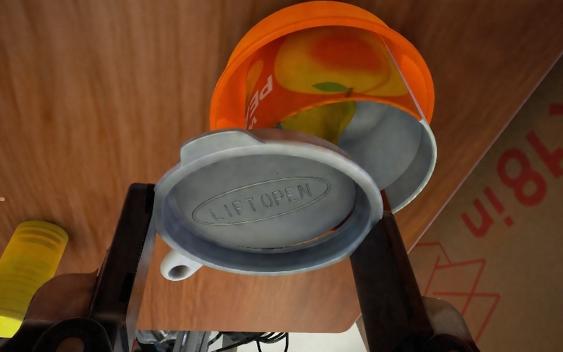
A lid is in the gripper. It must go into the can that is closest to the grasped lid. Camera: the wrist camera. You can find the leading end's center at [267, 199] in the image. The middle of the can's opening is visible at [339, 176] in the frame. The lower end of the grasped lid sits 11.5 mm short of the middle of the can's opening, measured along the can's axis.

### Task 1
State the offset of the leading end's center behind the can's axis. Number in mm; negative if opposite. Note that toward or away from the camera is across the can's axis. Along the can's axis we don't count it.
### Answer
-6.1
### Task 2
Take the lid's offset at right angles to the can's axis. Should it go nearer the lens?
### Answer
No
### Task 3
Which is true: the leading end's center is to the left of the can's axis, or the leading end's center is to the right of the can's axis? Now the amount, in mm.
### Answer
23.9 mm left
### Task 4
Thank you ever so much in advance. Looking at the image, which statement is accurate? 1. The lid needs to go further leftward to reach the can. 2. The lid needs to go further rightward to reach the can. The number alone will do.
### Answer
2
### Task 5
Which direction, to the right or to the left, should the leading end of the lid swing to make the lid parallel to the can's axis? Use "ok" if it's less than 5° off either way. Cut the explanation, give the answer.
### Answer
ok
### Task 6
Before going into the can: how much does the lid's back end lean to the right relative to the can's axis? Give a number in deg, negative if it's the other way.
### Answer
-1.4
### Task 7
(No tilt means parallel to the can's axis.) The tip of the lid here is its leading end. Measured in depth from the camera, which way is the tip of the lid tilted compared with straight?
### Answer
Toward the camera
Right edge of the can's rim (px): [432, 164]
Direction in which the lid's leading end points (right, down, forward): [-0.04, -0.76, 0.65]
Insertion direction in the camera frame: [-0.05, -0.72, 0.69]
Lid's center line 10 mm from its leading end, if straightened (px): [268, 226]
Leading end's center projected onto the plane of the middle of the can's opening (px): [266, 173]
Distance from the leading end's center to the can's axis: 24.6 mm
